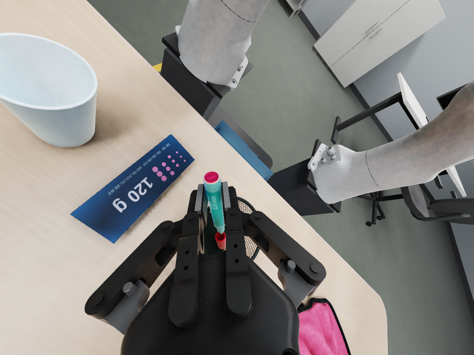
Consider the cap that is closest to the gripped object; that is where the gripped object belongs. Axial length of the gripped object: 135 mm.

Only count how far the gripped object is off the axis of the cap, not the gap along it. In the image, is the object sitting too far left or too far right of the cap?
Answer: Right
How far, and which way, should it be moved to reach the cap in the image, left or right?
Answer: 2.5 mm left
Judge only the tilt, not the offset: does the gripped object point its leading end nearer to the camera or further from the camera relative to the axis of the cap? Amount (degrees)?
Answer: 0°
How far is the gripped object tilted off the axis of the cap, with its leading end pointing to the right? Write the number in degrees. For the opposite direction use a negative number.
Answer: +1
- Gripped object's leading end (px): [221, 233]
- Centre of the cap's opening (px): [220, 236]
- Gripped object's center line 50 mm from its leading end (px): [218, 218]
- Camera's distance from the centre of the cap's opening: 27.0 cm
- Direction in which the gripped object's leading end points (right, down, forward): [0.00, 0.64, 0.77]
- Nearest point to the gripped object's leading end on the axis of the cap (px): [220, 234]
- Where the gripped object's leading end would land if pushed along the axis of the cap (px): [221, 234]
